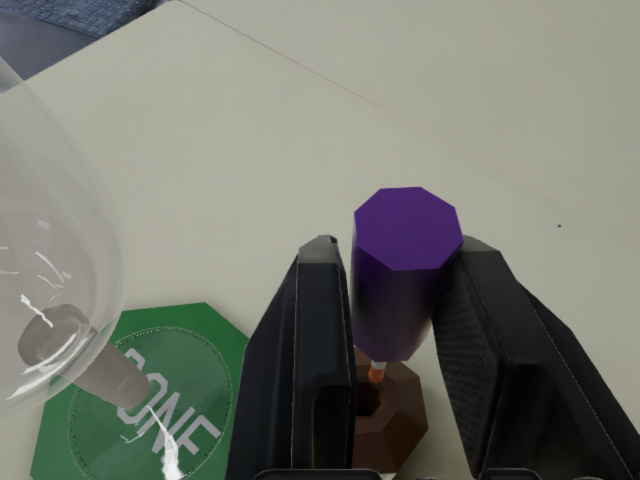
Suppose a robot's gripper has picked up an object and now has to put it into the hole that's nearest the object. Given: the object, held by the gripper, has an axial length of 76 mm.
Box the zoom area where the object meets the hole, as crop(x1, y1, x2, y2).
crop(320, 320, 440, 440)
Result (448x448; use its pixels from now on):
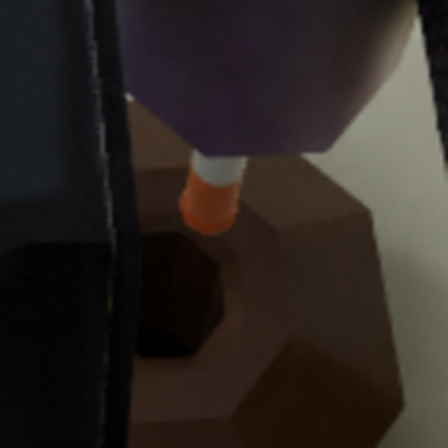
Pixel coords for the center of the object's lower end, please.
(207, 215)
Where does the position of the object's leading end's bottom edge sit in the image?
(208, 241)
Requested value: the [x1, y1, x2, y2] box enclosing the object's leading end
[180, 189, 233, 240]
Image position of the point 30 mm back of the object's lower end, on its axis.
(239, 61)
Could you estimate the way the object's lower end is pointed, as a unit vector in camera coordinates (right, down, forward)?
[0.02, 0.58, 0.81]
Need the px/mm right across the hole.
11.2
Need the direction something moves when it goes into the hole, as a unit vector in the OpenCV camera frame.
[0.04, 0.54, 0.84]
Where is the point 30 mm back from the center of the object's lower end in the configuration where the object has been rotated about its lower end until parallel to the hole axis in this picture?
(234, 85)
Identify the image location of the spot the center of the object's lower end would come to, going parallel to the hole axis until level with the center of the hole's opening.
(195, 271)
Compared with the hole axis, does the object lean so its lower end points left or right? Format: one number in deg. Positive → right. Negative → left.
-1
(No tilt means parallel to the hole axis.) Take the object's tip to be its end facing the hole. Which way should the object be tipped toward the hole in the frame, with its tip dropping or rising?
rising
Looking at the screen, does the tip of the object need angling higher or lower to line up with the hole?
Higher
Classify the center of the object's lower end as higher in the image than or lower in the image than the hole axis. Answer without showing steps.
higher
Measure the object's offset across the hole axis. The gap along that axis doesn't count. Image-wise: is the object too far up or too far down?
Too far up
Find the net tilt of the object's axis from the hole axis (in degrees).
3°
